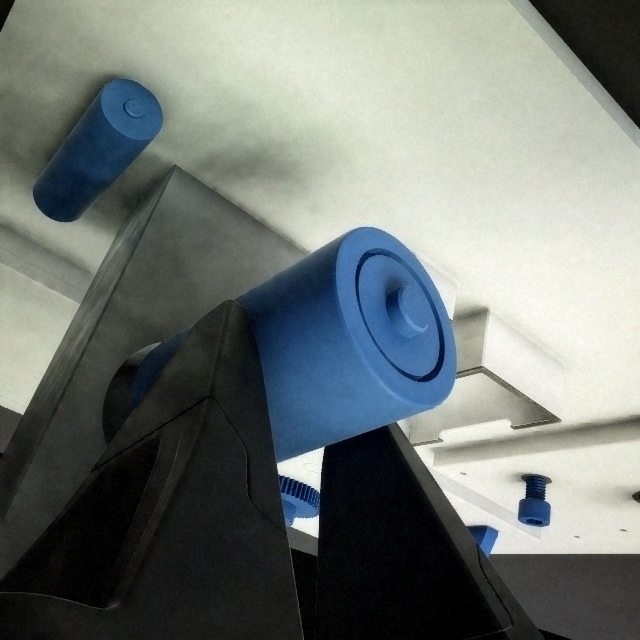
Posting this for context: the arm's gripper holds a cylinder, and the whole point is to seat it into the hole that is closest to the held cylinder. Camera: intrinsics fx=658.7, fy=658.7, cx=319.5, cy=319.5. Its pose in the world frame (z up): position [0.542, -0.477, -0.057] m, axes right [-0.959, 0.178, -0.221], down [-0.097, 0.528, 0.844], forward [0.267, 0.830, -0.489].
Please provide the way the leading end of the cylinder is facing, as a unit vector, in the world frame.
[0.81, 0.56, 0.18]
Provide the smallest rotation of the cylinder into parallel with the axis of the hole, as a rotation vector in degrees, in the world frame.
[-7, 8, 7]
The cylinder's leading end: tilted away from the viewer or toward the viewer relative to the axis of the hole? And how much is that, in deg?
12.2° toward
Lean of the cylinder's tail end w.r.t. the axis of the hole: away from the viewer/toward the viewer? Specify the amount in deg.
12.2° away
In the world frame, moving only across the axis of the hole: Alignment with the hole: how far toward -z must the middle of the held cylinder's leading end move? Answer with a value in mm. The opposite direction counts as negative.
-0.1
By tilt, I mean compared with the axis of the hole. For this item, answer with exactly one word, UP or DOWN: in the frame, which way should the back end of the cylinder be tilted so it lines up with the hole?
DOWN
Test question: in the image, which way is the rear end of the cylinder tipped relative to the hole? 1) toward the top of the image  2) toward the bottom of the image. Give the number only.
1
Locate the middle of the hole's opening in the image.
(181, 418)
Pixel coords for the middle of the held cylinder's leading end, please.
(195, 410)
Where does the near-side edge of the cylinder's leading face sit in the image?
(134, 432)
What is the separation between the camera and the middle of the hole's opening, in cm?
15.7 cm
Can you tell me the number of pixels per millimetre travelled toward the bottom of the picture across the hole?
4.4
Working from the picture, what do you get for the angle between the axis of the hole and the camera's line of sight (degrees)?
27.3
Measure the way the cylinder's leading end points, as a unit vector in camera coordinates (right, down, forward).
[-0.72, 0.37, 0.59]
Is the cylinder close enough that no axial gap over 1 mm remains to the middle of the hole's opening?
no
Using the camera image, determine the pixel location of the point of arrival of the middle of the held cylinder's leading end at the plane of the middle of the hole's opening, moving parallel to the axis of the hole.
(179, 416)
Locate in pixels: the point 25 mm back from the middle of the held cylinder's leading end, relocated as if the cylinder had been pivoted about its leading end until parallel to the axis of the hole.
(254, 388)
